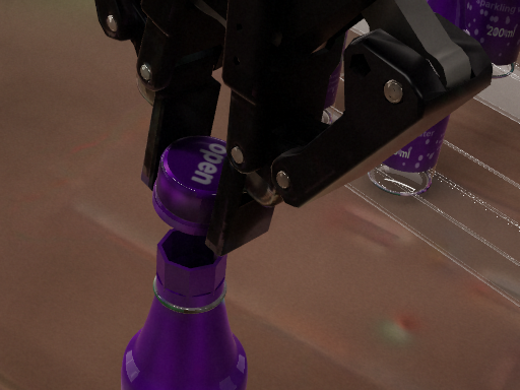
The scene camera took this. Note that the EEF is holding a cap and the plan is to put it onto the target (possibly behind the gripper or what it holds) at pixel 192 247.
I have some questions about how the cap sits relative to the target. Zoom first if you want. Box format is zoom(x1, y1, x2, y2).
zoom(70, 80, 300, 310)
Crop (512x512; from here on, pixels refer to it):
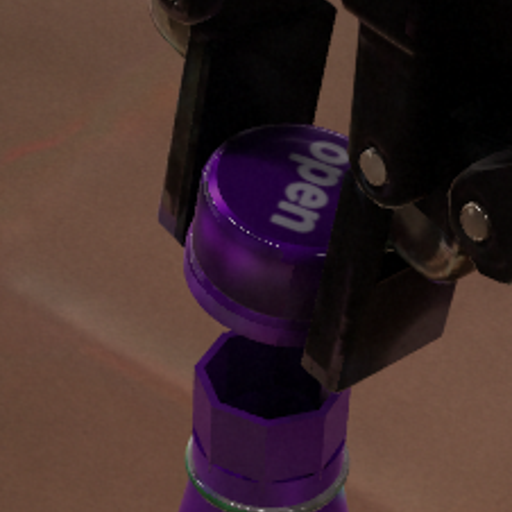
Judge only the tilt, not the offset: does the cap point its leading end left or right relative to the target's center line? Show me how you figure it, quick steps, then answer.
Leading end at (284, 272)
10 mm back along its center line: (295, 222)
If it were straight, that would be at (288, 217)
The difference has a component of 7.9 px right
At about 7.13 px/mm, that's 7.9 / 7.13 = 1.1 mm
Its back end leans asin(1.1 / 10) = 6° that way, so its leading end points left
Answer: left
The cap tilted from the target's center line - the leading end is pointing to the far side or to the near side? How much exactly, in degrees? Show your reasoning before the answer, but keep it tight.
Leading end at (284, 272)
10 mm back along its center line: (295, 222)
If it were straight, that would be at (288, 217)
The difference has a component of 4.4 px to the near side
At about 4.29 px/mm, that's 4.4 / 4.29 = 1.0 mm
Its back end leans asin(1.0 / 10) = 6° that way, so its leading end points to the far side
Answer: far side, 6 degrees
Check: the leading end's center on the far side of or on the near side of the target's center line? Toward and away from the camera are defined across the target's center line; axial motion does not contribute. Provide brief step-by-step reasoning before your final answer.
Leading end at (284, 272), target at (272, 372)
Gap along the axis ≈ 24.1 mm
Pushed straight on, it lands at (276, 396)
Its miss has a component of 23.2 px to the near side
Scale that way ≈ 4.4 px/mm
Offset = 23.2 / 4.4 = 5.3 mm
Answer: near side
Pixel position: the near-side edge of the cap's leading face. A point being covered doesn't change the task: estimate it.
(278, 346)
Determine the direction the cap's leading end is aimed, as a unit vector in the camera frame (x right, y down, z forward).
[-0.21, 0.70, 0.68]
